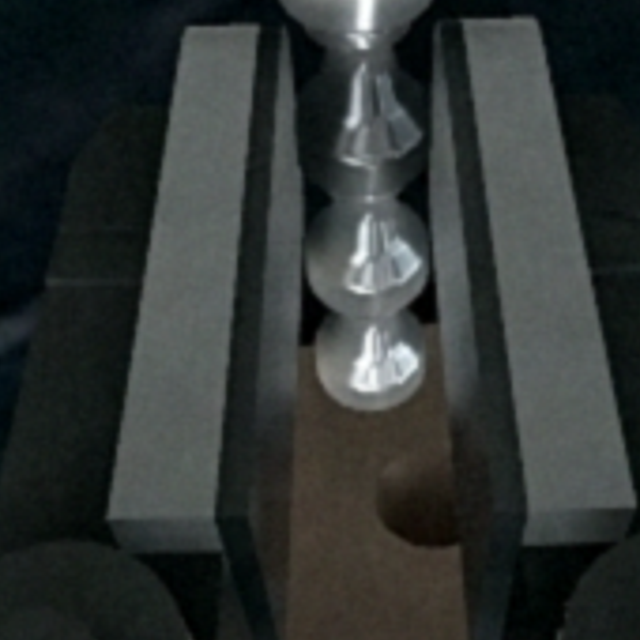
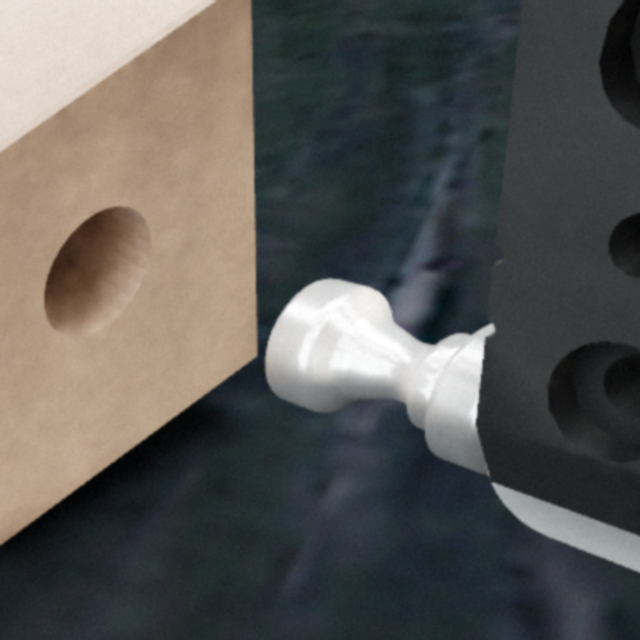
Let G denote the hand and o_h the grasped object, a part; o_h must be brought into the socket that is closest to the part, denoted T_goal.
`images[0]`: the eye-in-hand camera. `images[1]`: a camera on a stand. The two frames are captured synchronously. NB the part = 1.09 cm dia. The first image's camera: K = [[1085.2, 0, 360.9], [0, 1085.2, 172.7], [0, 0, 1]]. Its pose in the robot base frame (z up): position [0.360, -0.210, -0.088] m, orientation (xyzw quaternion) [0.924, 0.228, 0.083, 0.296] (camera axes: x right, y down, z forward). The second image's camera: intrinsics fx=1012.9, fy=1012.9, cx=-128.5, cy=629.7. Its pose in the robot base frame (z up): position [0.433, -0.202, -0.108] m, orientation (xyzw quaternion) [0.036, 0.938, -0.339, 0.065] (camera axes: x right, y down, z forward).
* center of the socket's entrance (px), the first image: [433, 496]
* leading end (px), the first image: [371, 364]
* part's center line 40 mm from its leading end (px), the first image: [360, 77]
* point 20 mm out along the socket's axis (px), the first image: [436, 372]
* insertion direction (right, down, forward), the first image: [0.03, 0.81, 0.59]
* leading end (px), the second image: [308, 340]
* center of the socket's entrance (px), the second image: [98, 274]
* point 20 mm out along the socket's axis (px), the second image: [241, 363]
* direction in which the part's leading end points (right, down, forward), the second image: [-0.47, -0.46, 0.75]
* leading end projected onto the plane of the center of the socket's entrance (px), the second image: [149, 249]
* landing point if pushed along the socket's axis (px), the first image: [374, 497]
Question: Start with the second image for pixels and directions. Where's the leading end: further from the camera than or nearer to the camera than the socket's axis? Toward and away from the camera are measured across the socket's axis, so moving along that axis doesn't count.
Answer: further
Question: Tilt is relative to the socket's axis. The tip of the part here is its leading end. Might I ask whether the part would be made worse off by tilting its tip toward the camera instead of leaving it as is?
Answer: No
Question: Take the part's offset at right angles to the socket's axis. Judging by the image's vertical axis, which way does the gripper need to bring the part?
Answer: Down
